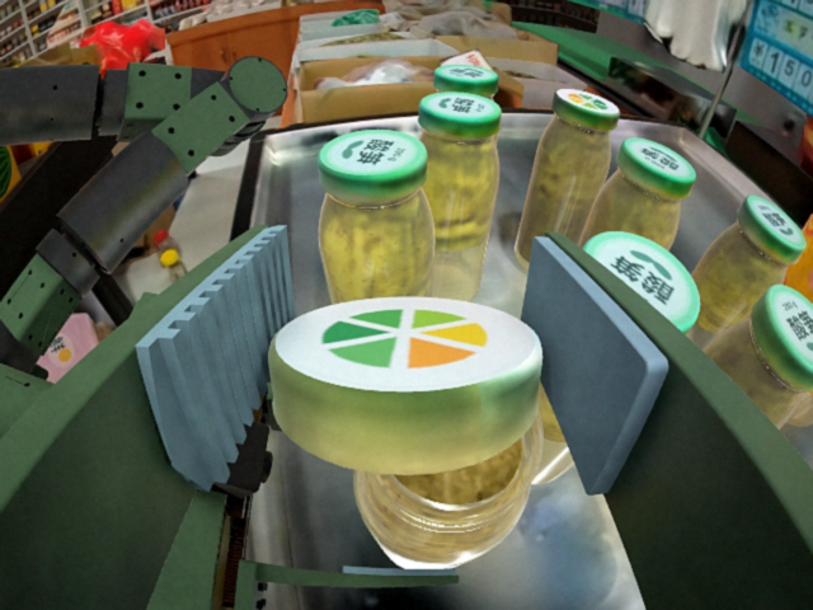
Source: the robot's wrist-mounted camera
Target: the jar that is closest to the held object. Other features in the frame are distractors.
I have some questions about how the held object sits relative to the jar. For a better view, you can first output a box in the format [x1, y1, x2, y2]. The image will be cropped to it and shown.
[150, 110, 650, 610]
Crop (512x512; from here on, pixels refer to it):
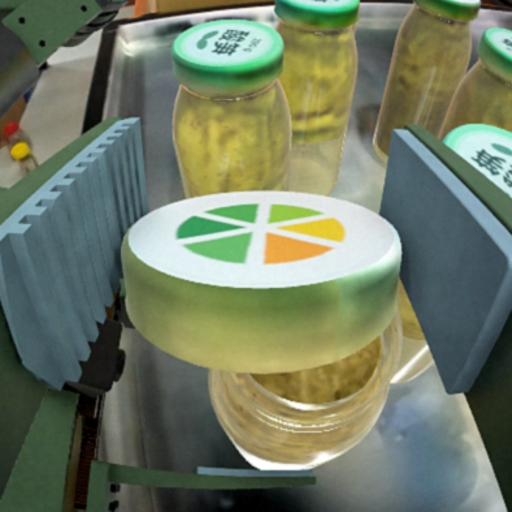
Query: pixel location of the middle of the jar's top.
(314, 324)
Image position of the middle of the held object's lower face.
(261, 287)
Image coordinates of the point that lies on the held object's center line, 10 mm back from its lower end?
(261, 239)
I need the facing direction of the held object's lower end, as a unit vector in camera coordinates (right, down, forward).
[0.01, 0.96, 0.28]
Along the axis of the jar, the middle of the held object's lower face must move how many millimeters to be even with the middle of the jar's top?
18.7 mm
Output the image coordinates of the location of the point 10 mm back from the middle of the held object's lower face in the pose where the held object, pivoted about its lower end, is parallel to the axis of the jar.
(261, 260)
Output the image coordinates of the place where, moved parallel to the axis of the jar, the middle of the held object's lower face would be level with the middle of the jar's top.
(261, 324)
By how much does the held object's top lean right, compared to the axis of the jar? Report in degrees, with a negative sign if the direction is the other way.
-5
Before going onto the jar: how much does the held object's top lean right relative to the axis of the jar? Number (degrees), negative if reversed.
-5
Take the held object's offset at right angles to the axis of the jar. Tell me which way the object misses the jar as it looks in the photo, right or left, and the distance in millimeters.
Left, 12.3 millimeters
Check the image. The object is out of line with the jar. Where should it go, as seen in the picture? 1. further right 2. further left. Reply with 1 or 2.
1
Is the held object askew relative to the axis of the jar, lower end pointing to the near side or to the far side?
near side
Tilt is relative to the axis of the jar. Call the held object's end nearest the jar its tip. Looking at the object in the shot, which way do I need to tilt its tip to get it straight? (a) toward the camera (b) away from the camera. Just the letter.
b
